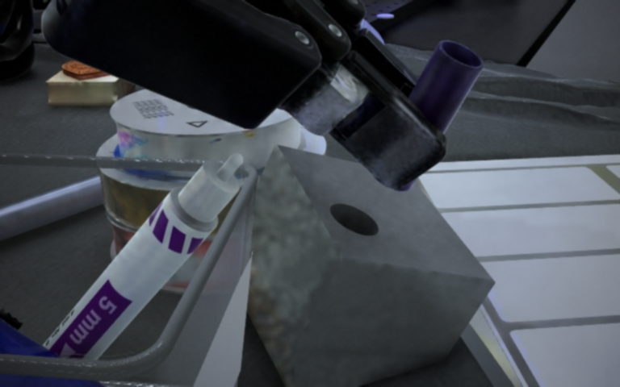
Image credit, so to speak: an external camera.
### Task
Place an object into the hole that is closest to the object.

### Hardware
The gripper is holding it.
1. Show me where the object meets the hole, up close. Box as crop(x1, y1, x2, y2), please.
crop(260, 10, 530, 280)
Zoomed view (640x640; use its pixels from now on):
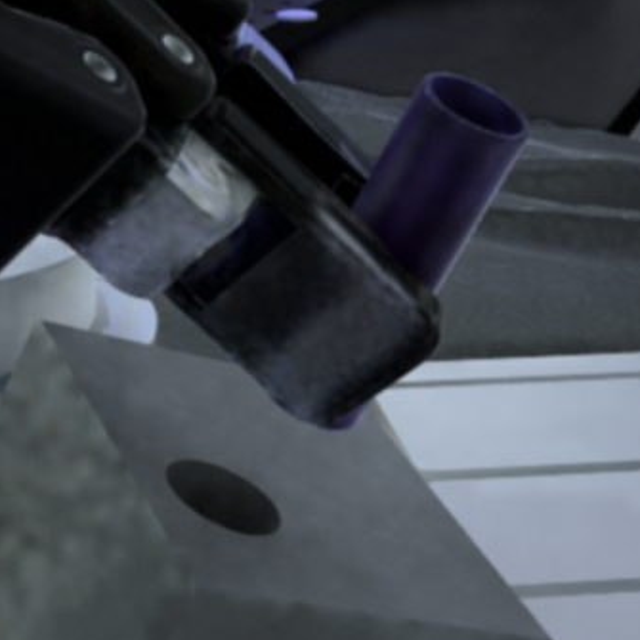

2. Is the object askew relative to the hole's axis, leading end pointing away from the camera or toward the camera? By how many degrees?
away, 10°

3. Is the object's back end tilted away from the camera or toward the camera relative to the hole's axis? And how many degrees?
toward, 10°

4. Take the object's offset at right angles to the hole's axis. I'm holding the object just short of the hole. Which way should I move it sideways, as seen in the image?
Left.

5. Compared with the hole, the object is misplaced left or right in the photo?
Right

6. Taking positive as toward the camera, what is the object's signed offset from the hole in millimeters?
-2 mm
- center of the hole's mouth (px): [223, 496]
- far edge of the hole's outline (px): [236, 474]
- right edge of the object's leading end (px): [359, 421]
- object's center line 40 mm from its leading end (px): [456, 141]
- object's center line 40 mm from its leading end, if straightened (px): [457, 123]
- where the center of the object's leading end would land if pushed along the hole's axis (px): [251, 504]
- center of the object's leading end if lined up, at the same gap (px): [282, 385]
